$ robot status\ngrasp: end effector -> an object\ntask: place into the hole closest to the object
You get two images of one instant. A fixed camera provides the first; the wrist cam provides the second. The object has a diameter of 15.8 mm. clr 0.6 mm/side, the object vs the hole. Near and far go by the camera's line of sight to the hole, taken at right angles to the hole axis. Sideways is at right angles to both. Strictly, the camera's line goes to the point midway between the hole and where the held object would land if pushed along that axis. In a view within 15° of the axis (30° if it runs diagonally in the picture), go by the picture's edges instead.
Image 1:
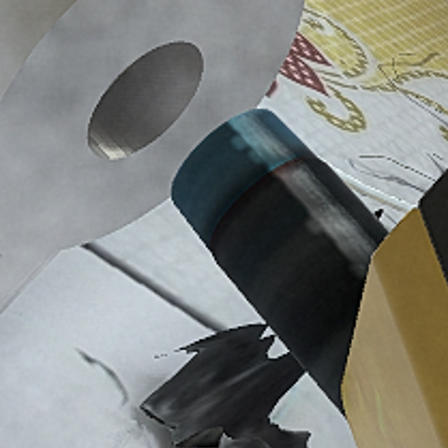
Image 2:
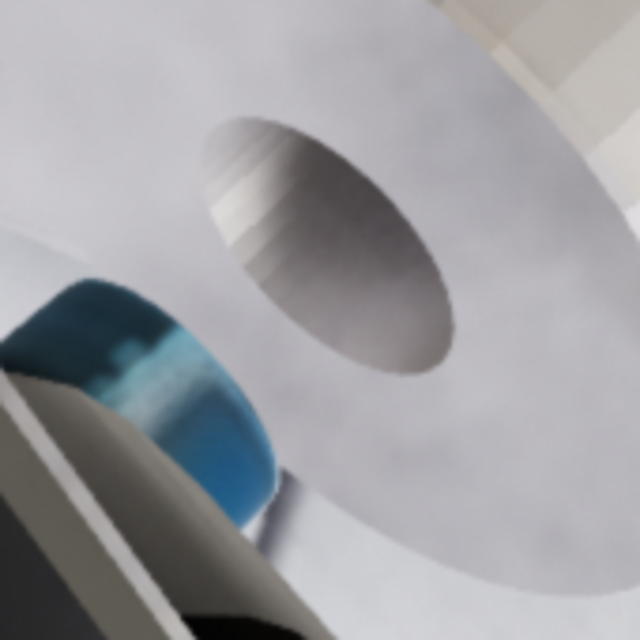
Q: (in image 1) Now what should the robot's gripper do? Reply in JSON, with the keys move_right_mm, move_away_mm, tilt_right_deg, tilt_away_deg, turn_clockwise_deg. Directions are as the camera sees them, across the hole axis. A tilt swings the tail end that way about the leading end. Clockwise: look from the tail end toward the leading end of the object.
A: {"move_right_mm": -2.1, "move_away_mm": 2.6, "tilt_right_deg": 2, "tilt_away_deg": -1, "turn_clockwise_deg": 0}

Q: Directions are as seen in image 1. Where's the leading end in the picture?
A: [222, 158]

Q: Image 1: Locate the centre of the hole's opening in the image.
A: [145, 102]

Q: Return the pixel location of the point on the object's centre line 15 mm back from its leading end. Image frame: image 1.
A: [305, 253]

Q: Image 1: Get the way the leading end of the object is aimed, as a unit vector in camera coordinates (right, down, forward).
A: [-0.55, -0.78, 0.31]

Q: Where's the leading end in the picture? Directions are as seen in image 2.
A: [170, 392]

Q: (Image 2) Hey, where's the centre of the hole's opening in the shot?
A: [323, 248]

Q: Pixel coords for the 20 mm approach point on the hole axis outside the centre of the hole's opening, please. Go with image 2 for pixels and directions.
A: [66, 490]

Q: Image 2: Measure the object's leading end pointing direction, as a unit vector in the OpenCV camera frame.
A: [0.72, -0.61, 0.33]

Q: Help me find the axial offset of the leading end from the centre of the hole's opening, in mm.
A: 13.7

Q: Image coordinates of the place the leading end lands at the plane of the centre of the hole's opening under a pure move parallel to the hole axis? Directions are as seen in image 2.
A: [345, 227]

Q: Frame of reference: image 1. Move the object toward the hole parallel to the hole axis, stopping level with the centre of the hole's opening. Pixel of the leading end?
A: [151, 81]

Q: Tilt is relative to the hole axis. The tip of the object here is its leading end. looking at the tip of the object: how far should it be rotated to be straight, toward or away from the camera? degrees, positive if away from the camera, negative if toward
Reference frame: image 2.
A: +2°
